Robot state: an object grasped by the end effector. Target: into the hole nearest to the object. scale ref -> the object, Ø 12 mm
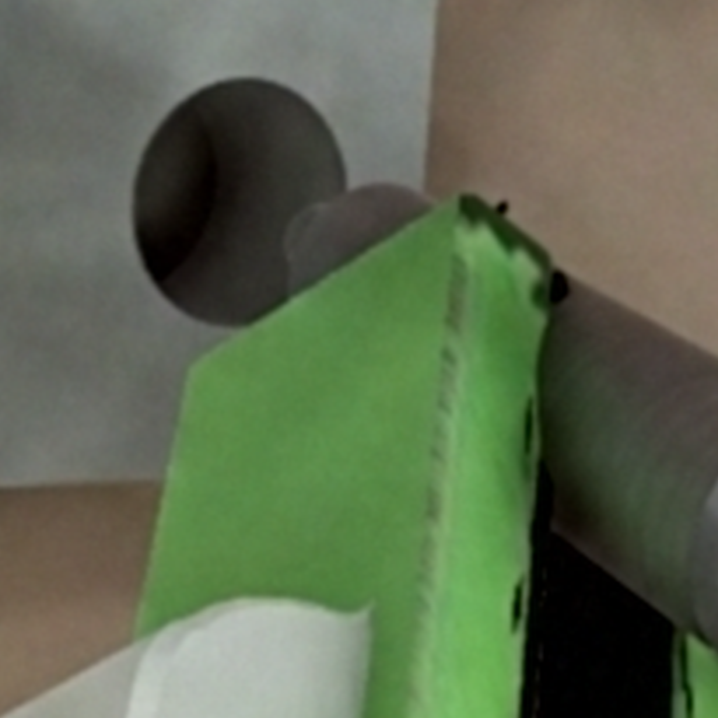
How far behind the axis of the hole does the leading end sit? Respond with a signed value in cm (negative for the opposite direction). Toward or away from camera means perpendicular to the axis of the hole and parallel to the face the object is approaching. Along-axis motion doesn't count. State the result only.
-0.22
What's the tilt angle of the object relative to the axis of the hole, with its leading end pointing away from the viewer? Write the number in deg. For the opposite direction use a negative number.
+6
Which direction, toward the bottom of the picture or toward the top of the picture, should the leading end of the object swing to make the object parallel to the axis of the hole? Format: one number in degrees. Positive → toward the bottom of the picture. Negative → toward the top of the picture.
+10
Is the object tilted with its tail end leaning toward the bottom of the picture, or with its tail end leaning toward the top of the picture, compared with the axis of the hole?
down
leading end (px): [315, 237]
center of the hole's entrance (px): [242, 201]
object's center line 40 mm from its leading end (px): [602, 422]
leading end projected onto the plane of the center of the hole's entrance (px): [212, 220]
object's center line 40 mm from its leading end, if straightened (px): [685, 301]
